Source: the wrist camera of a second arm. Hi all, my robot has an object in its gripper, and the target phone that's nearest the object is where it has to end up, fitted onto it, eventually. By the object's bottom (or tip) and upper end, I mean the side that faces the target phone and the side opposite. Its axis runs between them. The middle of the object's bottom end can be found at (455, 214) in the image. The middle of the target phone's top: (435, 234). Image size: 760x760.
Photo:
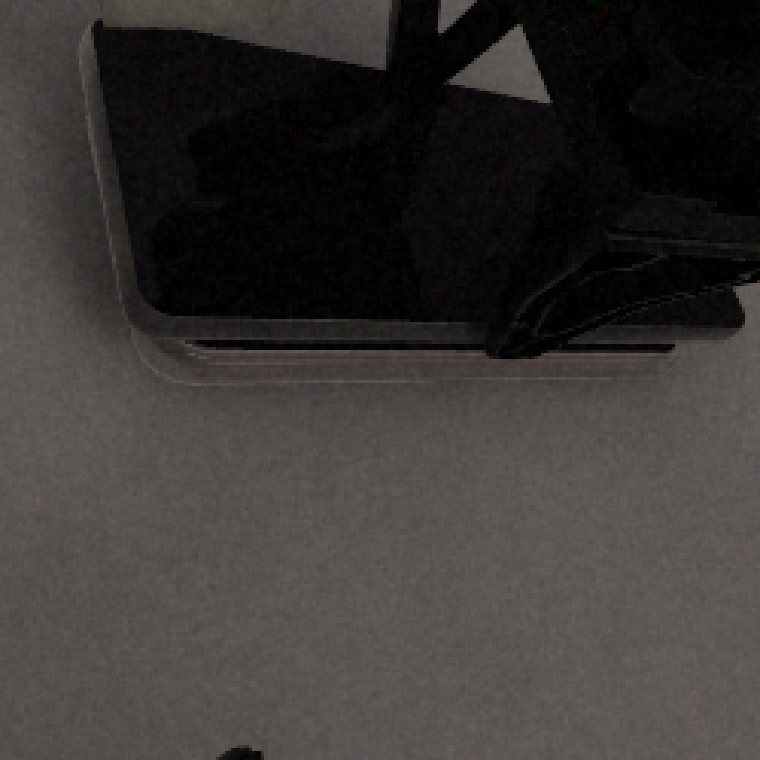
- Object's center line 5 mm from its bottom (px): (465, 202)
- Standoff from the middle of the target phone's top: 9 mm
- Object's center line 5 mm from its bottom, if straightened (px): (465, 201)
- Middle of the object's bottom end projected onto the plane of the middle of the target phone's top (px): (437, 235)
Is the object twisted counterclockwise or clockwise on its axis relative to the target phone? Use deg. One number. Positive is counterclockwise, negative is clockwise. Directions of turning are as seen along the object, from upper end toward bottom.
0
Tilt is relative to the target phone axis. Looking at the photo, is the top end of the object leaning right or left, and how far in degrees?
Right, 2°
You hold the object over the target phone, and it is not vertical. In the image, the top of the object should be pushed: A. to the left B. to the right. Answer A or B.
A
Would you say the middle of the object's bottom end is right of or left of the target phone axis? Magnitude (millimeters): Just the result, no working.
1 mm right
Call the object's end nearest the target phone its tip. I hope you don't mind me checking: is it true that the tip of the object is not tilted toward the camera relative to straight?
Yes
